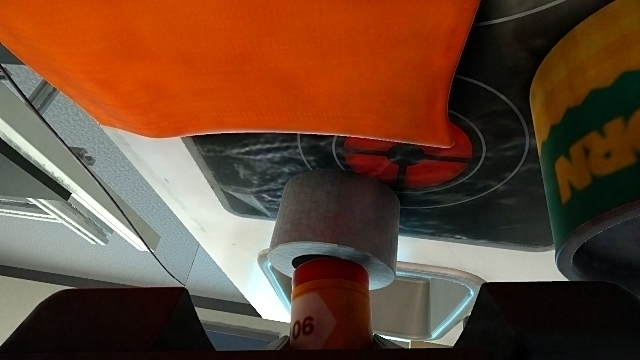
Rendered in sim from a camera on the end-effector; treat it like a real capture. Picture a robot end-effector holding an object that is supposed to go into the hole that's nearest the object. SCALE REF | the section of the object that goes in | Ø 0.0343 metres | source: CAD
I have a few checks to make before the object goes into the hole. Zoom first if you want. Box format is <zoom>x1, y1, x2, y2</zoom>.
<zoom>270, 210, 420, 360</zoom>
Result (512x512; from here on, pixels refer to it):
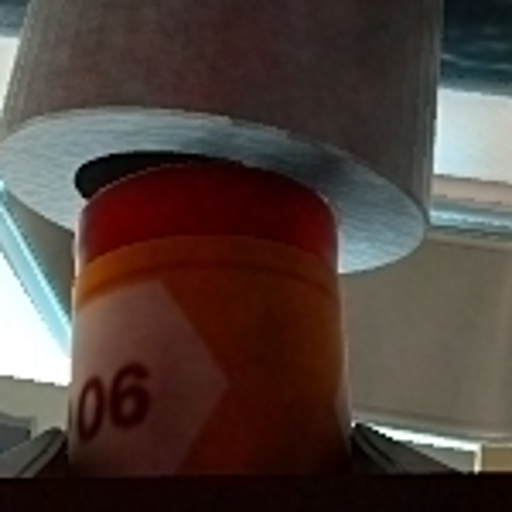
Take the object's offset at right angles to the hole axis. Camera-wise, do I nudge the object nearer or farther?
farther
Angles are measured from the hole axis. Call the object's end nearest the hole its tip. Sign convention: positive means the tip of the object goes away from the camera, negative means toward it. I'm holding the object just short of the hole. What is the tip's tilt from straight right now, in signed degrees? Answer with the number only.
8.8
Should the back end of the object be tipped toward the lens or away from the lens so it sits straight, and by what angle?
Away from the lens, 8.8°
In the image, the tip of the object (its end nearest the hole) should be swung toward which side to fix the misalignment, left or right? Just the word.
right
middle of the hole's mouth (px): (205, 204)
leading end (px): (205, 217)
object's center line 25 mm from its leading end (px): (208, 410)
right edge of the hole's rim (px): (339, 227)
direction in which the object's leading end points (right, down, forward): [0.00, -0.76, 0.65]
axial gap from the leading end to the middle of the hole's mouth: 3.7 mm
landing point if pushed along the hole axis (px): (210, 190)
